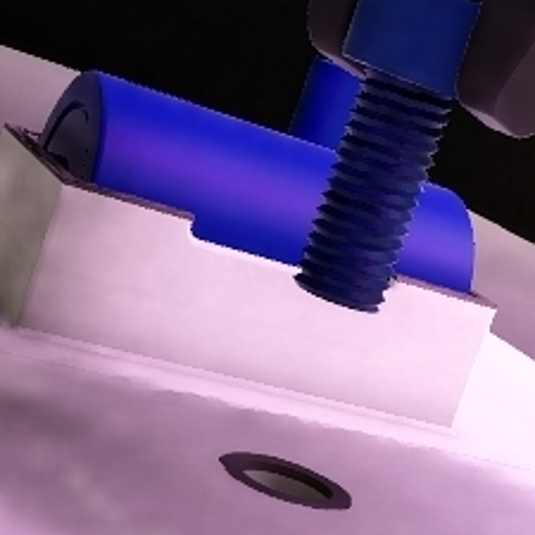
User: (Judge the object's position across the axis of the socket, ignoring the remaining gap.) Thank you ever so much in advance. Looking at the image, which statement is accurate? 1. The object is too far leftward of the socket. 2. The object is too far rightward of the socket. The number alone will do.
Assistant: 1

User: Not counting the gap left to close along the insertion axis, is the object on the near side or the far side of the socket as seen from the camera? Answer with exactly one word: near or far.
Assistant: near

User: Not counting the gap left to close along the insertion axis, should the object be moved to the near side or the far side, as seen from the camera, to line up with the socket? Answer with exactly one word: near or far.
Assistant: far
